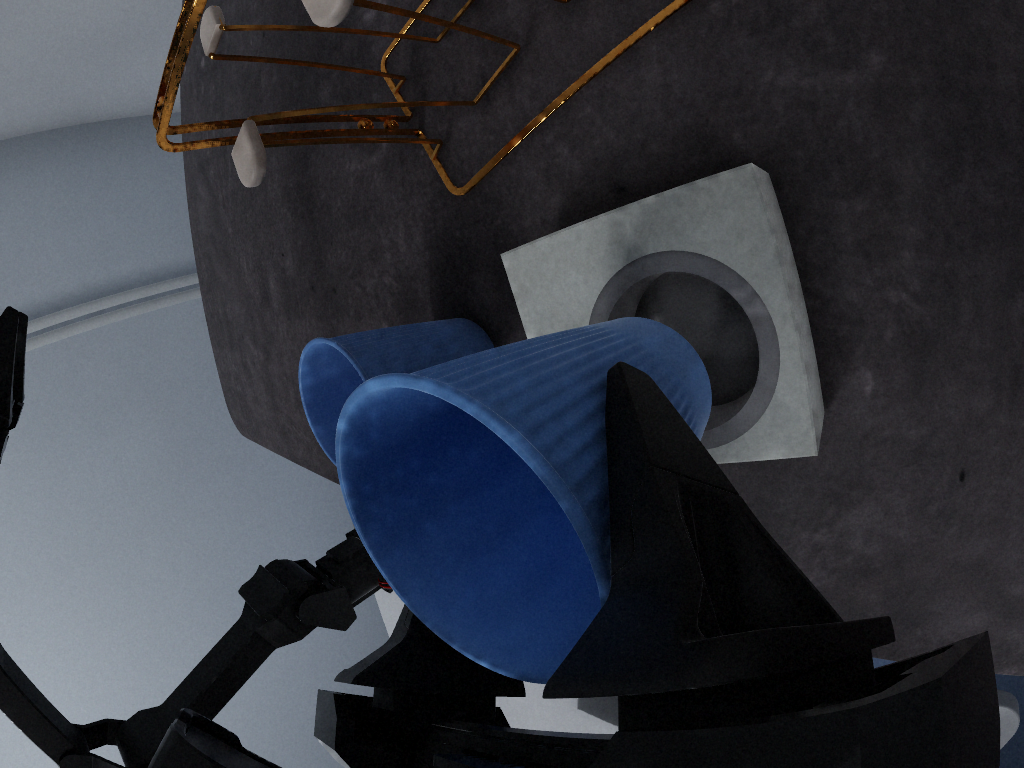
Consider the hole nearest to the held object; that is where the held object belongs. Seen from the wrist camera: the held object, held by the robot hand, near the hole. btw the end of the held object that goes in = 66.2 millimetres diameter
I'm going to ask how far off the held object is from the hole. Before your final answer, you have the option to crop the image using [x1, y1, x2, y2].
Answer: [260, 80, 840, 660]
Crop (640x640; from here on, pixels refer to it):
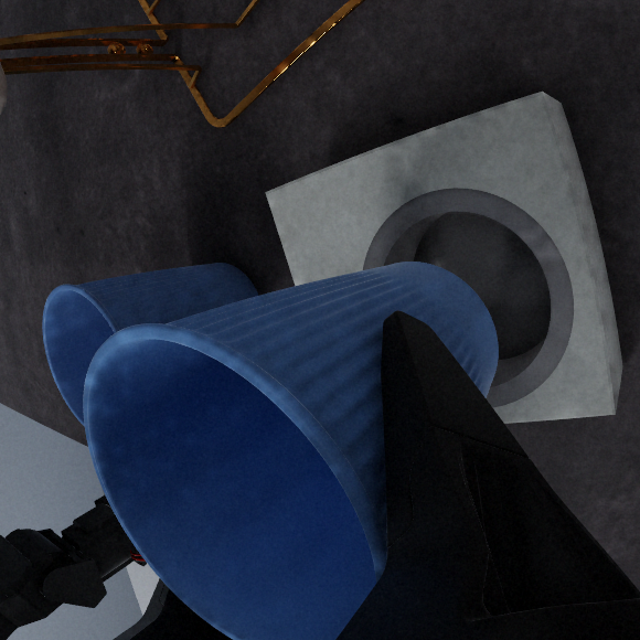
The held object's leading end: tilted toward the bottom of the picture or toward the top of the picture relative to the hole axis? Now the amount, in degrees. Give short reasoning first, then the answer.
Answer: Leading end at [420, 341]
50 mm back along its center line: [349, 402]
If it were straight, that would be at [349, 398]
The difference has a component of 4.3 px toward the bottom of the picture
At about 3.11 px/mm, that's 4.3 / 3.11 = 1.4 mm
Its tail end leans asin(1.4 / 50) = 2° that way, so its leading end points toward the top of the picture
Answer: up, 2 deg
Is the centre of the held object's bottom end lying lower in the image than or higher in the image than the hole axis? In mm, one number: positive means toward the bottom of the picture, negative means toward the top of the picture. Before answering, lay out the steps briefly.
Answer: Leading end at [420, 341], hole at [460, 303]
Gap along the axis ≈ 17.2 mm
Pushed straight in, it lands at [438, 326]
Its miss has a component of 28.0 px toward the bottom of the picture
Scale that way ≈ 2.53 px/mm
Offset = 28.0 / 2.53 = 11.1 mm
Answer: 11.1
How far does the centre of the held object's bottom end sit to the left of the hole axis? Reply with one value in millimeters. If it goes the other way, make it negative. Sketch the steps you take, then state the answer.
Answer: Leading end at [420, 341], hole at [460, 303]
Gap along the axis ≈ 17.2 mm
Pushed straight in, it lands at [438, 326]
Its miss has a component of 20.1 px to the left
Scale that way ≈ 2.53 px/mm
Offset = 20.1 / 2.53 = 7.9 mm
Answer: 7.9
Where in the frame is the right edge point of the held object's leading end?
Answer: [498, 362]
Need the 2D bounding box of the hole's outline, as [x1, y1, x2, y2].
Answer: [379, 211, 550, 389]
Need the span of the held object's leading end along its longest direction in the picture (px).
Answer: 163 px
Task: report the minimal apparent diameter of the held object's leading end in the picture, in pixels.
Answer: 139 px
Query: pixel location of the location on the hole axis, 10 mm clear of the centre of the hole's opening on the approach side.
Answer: [451, 311]
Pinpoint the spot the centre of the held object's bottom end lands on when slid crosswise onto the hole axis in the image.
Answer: [444, 316]
